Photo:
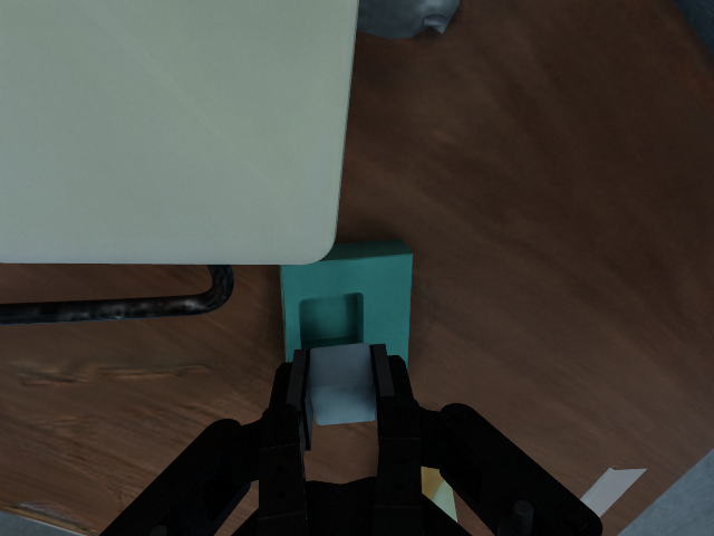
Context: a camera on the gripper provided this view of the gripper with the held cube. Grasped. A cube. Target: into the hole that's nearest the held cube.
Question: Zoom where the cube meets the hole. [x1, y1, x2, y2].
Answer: [230, 260, 430, 460]
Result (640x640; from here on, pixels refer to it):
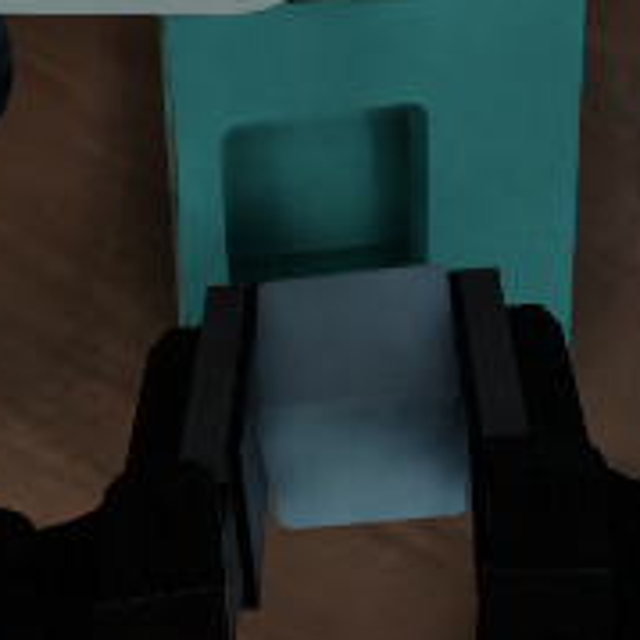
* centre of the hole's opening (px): (327, 207)
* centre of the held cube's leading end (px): (357, 330)
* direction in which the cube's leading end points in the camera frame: [-0.05, -0.64, 0.76]
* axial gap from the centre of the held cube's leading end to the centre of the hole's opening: 26.9 mm
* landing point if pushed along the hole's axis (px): (324, 225)
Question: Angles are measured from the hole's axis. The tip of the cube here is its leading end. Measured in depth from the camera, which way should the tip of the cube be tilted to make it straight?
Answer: Away from the camera
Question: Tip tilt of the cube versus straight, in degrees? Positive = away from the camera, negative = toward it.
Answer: -13.1°
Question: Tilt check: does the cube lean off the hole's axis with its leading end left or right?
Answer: right
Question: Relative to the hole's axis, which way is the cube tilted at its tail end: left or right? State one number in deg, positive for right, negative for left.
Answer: -12.3
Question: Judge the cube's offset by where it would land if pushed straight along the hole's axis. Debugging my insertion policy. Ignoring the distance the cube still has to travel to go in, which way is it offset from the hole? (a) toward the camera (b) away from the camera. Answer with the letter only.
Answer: b
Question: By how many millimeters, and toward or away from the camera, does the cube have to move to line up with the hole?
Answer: 2.7 mm toward the camera.
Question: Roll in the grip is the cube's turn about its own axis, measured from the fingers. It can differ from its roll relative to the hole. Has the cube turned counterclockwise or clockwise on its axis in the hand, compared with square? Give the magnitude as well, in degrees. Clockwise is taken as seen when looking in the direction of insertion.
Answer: counterclockwise, 1.0°
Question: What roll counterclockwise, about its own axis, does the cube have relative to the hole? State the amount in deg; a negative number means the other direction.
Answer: 5.4
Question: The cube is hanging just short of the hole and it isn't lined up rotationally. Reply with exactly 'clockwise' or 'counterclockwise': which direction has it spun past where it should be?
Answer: counterclockwise
